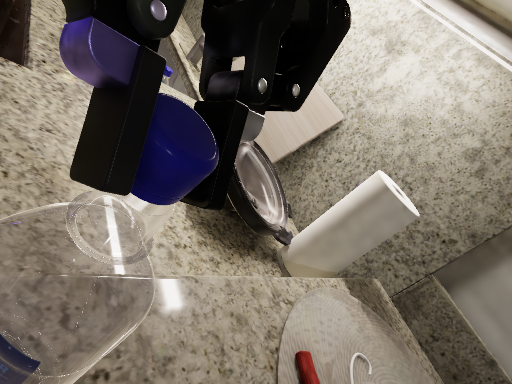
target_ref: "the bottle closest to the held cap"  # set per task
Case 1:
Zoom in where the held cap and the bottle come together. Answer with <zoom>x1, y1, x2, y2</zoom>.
<zoom>70, 90, 220, 240</zoom>
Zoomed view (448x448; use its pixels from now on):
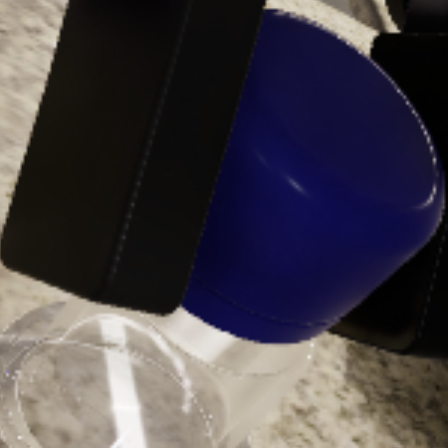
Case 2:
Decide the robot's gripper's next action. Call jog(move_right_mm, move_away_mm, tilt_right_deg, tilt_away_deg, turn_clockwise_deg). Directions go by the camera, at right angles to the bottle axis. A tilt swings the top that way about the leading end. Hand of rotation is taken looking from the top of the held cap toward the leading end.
jog(3.8, 0.3, -6, 5, 0)
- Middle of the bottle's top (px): [221, 296]
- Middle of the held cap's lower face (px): [233, 224]
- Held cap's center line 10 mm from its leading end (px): [289, 171]
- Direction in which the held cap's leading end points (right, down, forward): [-0.73, 0.51, 0.46]
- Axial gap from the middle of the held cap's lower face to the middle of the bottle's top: 0.87 cm
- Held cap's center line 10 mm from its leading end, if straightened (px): [284, 160]
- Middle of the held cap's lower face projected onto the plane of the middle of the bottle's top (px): [191, 276]
